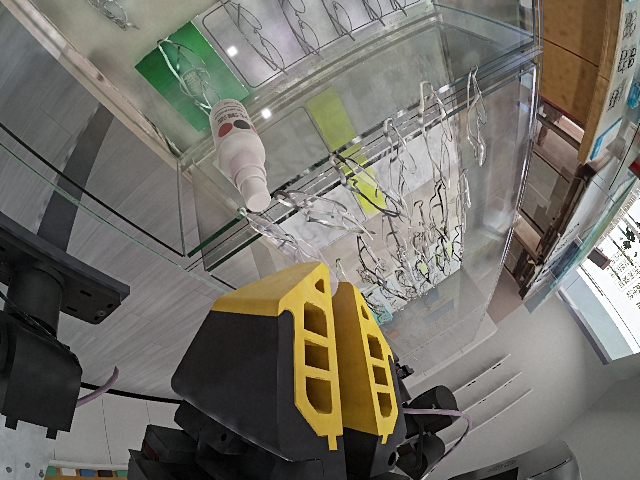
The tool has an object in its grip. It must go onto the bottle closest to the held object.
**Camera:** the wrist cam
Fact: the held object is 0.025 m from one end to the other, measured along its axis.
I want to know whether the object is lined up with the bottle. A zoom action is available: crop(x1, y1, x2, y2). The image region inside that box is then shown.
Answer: crop(220, 190, 340, 310)
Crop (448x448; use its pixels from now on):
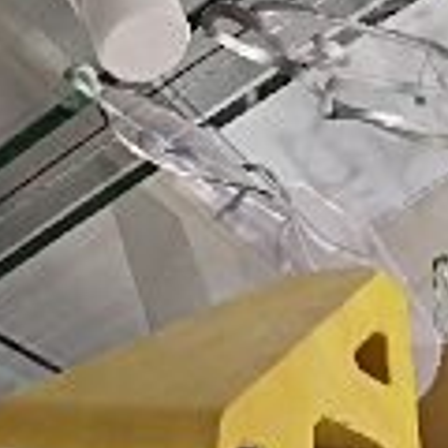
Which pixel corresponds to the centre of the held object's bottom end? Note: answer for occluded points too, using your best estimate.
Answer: (301,241)
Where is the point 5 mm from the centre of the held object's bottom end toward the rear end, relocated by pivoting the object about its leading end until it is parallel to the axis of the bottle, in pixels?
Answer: (315,272)
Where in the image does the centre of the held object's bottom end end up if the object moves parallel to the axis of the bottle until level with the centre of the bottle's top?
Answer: (230,85)
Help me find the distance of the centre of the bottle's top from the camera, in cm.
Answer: 14.7 cm
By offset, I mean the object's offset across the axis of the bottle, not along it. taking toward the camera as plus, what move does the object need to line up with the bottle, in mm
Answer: +12.5 mm
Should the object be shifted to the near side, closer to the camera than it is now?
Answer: Yes
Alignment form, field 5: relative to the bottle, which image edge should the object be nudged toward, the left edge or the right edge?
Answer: Left edge
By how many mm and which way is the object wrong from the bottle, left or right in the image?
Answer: 8.6 mm right
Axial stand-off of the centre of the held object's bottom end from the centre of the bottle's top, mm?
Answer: 29.6 mm
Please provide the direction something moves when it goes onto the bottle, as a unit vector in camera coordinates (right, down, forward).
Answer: [-0.38, -0.70, 0.60]
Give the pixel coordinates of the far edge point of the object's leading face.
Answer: (320,286)
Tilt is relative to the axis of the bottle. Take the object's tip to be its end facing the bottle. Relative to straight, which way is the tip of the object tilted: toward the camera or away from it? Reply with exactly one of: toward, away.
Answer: away
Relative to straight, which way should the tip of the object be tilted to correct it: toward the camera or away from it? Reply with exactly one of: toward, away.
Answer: toward
